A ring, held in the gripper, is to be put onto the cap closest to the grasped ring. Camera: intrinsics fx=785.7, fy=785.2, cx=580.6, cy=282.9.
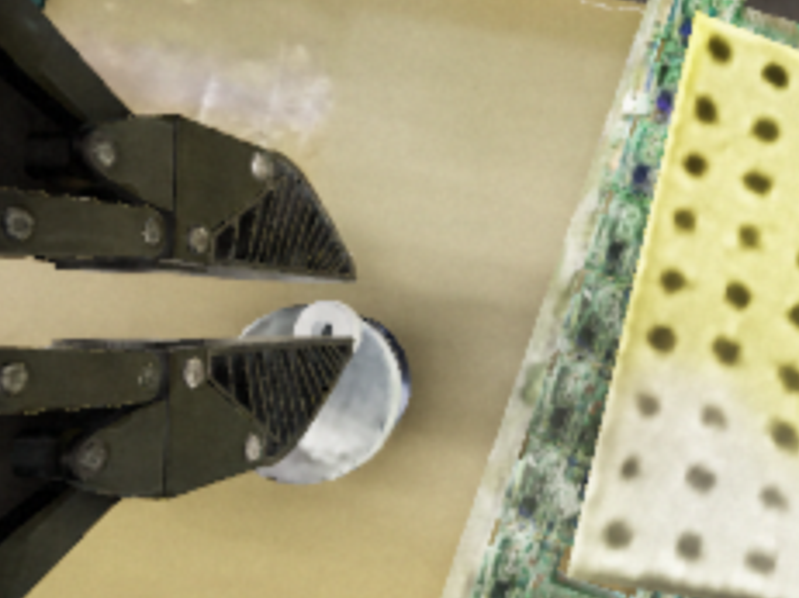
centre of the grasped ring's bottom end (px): (331, 333)
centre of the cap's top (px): (302, 393)
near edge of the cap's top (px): (391, 404)
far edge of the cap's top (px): (214, 381)
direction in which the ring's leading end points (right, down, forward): [0.19, 0.17, 0.97]
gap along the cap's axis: 0.0059 m
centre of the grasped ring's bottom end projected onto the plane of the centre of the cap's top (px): (339, 335)
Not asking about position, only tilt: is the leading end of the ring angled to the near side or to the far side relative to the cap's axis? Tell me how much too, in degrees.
Hard to tell from this view: probably between 24° to the near side and 11° to the far side. A closer look or another angle would help.
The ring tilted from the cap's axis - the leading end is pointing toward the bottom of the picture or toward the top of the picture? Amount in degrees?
Hard to tell from this view: probably between 28° up and 8° down. I'd look again from closer, or from another side.
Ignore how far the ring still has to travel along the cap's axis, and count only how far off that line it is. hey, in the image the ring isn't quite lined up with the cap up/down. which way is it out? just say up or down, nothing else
up
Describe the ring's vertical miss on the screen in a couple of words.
Too far up
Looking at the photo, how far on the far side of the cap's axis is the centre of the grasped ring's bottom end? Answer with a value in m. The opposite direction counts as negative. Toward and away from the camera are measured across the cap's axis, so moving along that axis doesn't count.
-0.0071
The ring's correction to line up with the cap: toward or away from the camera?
Away
